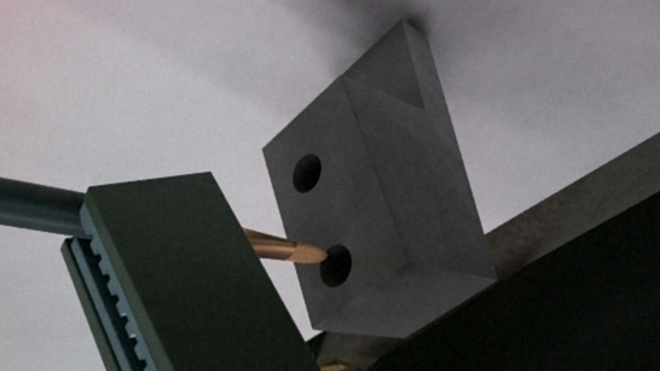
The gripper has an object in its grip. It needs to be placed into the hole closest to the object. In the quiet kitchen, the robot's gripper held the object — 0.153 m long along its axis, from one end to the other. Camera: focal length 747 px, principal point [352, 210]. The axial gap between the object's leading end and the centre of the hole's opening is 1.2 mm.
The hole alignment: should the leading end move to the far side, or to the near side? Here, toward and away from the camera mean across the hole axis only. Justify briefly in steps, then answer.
Leading end at [326, 257], hole at [335, 265]
Gap along the axis ≈ 1.2 mm
Pushed straight in, it lands at [330, 257]
Its miss has a component of 6.6 px to the far side
Scale that way ≈ 3.33 px/mm
Offset = 6.6 / 3.33 = 2.0 mm
=> Near side

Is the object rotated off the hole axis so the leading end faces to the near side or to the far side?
Near side
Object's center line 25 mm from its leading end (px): [213, 237]
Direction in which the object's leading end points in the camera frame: [0.85, 0.18, 0.50]
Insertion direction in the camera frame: [0.69, 0.18, 0.70]
